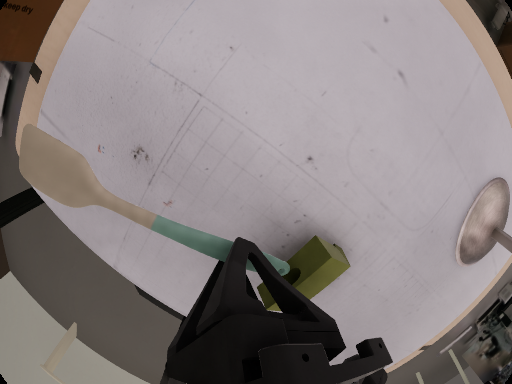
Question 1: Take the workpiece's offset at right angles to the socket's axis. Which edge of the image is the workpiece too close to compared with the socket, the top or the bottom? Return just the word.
top
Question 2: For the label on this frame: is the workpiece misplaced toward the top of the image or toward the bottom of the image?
Top
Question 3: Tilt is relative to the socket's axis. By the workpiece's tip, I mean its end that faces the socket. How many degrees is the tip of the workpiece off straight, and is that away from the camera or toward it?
12°, toward the camera
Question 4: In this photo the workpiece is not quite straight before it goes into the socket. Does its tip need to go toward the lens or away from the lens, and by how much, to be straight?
Away from the lens, 12°
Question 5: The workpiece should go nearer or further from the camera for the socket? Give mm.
Further, 3.7 mm.
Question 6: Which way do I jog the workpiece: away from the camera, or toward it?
away
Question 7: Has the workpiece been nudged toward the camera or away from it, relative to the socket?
Toward it
